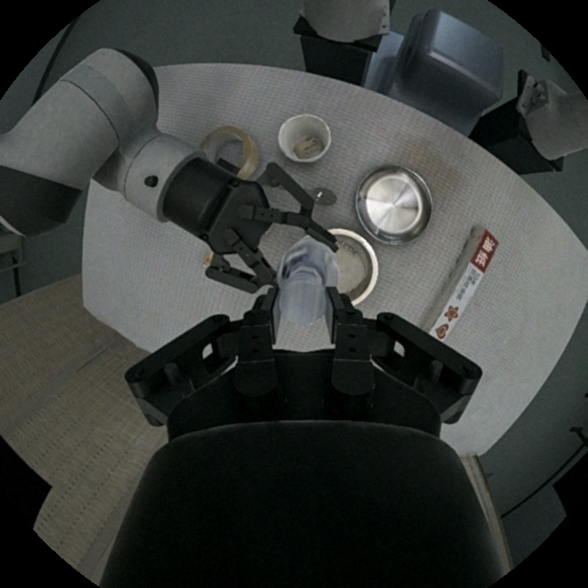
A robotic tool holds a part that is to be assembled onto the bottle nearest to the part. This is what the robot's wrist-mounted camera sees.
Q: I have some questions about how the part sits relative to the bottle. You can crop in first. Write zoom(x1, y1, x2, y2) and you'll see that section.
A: zoom(240, 240, 340, 340)
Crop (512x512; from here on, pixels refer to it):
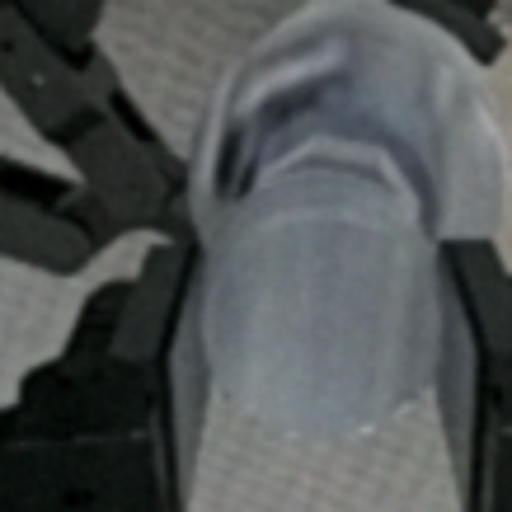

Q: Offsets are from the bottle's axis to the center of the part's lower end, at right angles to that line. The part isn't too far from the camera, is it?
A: Yes, it is.

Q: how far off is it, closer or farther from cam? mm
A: farther, 2.4 mm

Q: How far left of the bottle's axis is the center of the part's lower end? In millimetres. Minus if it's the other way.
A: -0.8

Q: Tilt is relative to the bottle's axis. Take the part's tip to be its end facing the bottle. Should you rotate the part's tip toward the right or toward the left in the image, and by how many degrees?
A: Toward the right, 7°

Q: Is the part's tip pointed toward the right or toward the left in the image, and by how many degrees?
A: Toward the left, 7°

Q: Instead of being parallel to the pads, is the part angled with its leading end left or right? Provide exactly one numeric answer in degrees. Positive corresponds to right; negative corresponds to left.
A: 0

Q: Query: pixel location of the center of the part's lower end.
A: (320, 282)

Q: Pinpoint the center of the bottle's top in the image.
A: (327, 241)

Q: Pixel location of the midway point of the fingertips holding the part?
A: (321, 329)

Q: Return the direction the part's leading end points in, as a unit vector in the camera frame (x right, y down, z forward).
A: [0.02, -0.36, 0.93]

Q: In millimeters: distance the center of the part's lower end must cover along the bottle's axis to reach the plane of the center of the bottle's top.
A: 11.2 mm

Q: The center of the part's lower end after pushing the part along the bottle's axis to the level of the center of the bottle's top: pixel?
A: (328, 258)

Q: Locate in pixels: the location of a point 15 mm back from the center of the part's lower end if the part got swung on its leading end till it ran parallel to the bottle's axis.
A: (308, 320)

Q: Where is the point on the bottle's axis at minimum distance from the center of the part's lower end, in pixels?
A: (319, 264)
